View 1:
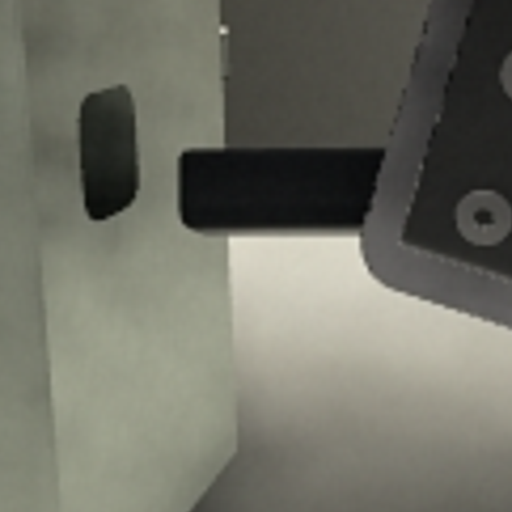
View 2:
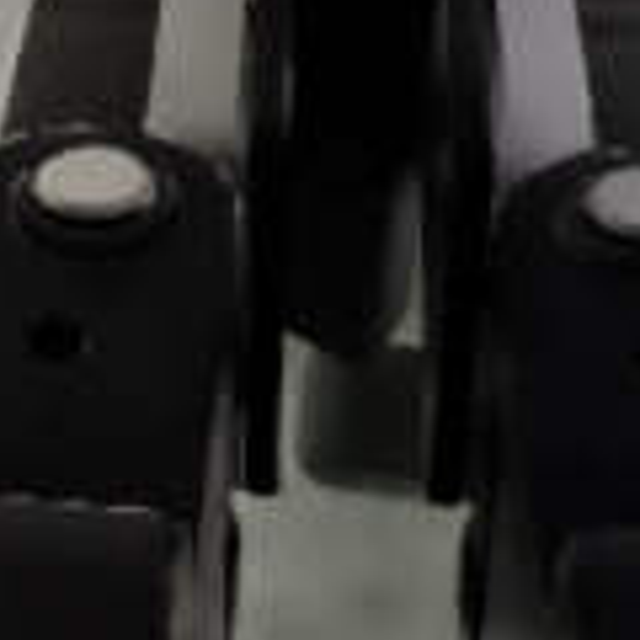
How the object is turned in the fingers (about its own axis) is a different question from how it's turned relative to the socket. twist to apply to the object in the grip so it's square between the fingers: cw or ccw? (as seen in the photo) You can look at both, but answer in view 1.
ccw
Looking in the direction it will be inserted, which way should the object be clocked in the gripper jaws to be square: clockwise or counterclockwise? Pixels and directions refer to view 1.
Counterclockwise
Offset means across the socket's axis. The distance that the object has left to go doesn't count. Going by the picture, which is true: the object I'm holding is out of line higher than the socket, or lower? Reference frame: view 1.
lower
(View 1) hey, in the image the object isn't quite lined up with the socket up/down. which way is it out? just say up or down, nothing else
down
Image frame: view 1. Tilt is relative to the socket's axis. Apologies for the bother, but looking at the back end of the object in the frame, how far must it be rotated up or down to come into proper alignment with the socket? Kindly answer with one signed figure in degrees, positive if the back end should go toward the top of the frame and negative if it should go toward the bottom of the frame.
-4°
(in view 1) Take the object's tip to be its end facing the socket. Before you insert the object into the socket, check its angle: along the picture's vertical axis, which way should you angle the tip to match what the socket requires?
Up
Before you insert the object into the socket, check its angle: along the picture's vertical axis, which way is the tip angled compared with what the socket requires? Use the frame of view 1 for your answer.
Down
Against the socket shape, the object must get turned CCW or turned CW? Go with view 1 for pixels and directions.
CCW
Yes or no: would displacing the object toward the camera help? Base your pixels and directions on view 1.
Yes
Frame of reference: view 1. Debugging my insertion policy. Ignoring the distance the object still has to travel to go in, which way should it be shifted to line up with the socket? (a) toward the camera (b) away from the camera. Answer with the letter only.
a
